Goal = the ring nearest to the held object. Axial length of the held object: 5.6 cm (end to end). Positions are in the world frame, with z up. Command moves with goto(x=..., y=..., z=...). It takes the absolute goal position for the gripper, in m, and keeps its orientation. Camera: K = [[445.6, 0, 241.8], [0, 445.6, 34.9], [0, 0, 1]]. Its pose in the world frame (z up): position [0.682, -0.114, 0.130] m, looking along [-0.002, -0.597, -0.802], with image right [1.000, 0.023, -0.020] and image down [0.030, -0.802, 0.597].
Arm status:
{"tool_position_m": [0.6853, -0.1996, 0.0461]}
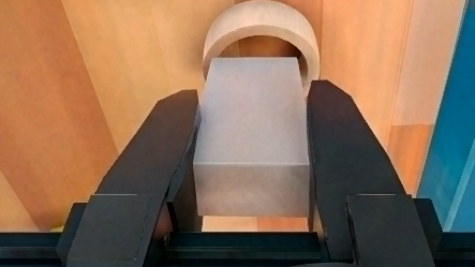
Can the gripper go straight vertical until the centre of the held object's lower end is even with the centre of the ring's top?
goto(x=0.6853, y=-0.1996, z=0.0418)
